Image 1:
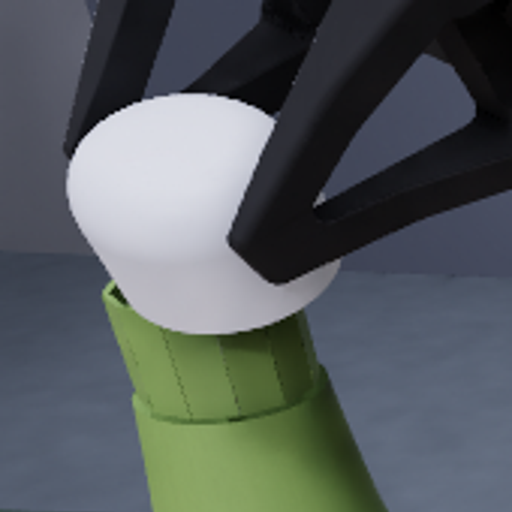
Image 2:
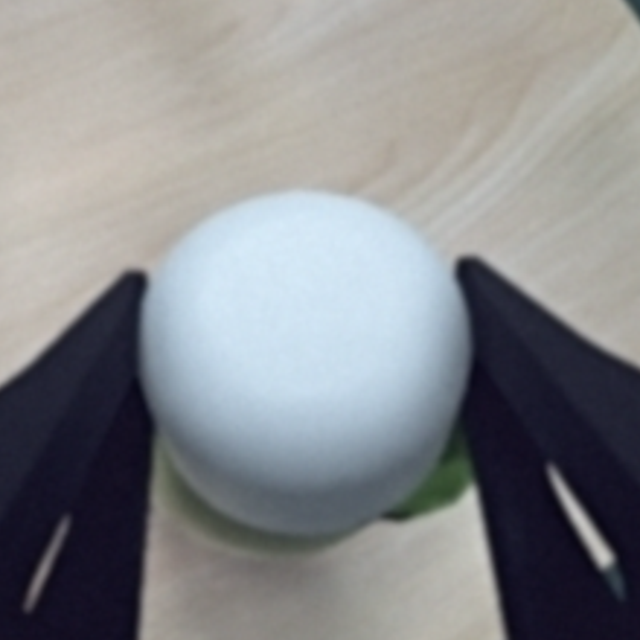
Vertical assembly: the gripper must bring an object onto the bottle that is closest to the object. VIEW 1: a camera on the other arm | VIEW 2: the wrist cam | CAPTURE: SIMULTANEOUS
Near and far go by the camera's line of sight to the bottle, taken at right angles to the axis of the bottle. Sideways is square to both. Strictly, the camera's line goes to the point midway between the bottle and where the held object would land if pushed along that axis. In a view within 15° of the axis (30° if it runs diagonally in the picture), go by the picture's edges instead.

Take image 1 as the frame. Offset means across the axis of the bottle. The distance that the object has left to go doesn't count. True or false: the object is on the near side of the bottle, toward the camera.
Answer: True
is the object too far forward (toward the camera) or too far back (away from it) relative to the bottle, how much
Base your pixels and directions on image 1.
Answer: too far forward, 15 mm
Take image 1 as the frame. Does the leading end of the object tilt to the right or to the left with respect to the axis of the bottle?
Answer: Right
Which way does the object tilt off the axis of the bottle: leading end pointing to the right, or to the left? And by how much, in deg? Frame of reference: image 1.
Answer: Right, 10.0°
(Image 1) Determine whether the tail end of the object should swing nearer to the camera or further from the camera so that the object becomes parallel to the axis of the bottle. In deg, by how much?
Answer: Further, 20.5°
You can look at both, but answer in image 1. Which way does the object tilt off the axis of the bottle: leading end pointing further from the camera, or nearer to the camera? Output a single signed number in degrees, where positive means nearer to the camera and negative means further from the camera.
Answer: -20.5
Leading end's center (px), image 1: (234, 261)
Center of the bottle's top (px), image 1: (200, 282)
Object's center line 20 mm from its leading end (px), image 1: (192, 183)
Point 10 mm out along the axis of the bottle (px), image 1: (186, 237)
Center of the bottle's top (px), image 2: (396, 409)
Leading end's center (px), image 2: (304, 397)
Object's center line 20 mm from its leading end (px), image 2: (305, 335)
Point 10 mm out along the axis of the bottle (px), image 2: (418, 404)
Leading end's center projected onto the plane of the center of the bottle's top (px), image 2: (292, 402)
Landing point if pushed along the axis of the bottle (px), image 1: (245, 299)
